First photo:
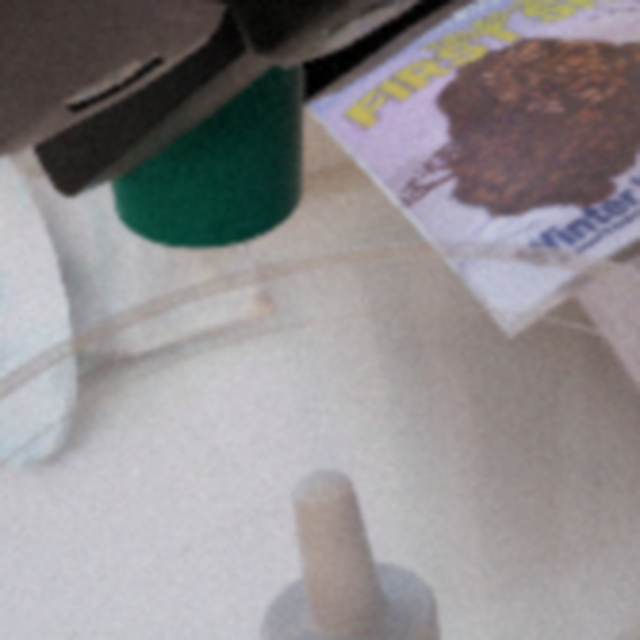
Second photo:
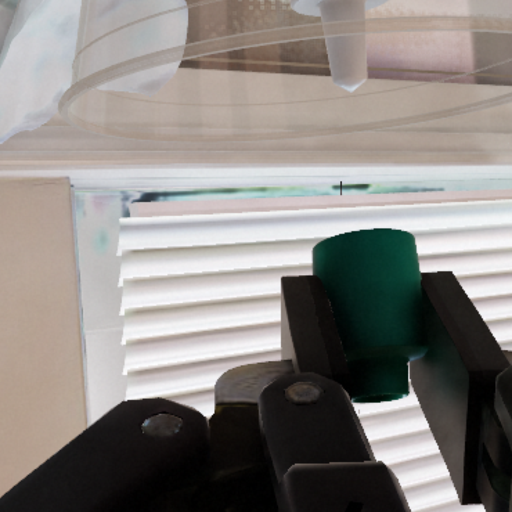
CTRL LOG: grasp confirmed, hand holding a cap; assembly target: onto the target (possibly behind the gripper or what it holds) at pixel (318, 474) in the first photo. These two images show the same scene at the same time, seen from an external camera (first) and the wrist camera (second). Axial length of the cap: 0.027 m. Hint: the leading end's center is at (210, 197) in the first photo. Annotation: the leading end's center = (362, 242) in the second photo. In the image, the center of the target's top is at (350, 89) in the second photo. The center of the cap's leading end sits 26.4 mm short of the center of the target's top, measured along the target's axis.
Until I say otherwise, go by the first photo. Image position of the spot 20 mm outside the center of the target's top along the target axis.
(269, 273)
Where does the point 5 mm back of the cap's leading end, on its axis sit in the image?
(206, 146)
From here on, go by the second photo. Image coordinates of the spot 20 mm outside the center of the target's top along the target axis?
(362, 203)
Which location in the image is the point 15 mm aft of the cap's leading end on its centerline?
(370, 326)
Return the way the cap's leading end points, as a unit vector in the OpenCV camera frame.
[-0.06, -0.93, 0.36]
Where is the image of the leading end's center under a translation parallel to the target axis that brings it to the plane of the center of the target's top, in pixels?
(347, 95)
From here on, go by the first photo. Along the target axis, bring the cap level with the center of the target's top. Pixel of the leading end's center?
(281, 459)
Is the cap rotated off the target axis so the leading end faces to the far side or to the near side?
far side
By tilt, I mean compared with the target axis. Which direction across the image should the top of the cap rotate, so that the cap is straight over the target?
Left
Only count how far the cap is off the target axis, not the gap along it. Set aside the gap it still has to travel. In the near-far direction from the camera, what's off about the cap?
It's too far from the camera.
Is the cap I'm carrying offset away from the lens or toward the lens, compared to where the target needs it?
It's offset away from the lens.
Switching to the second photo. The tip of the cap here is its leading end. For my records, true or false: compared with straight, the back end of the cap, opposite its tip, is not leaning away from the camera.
True
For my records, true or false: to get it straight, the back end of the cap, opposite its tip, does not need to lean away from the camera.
False
